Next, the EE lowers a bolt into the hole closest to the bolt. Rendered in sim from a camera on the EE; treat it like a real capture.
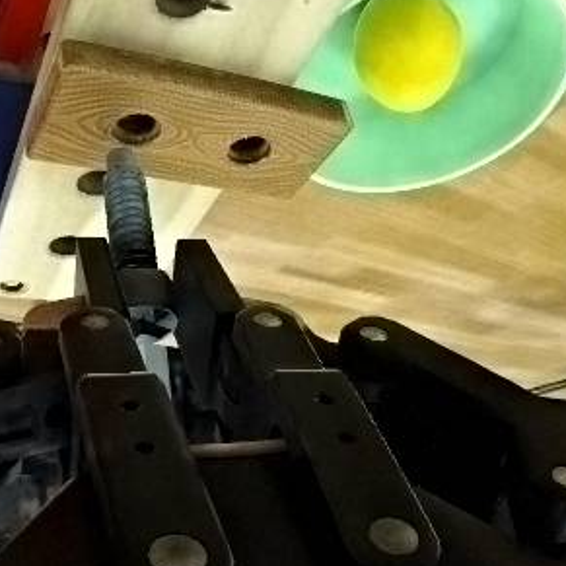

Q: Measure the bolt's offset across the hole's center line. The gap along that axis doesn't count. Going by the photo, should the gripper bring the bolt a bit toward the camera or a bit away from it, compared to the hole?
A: A bit away from the camera, 2.1 mm.
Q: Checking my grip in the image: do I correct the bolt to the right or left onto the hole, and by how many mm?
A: Right, 5.1 mm
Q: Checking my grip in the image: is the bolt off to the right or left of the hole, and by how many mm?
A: Left, 5.1 mm
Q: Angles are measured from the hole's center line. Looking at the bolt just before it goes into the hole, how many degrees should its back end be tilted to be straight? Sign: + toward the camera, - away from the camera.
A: -6°
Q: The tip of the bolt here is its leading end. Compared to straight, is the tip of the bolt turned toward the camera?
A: No
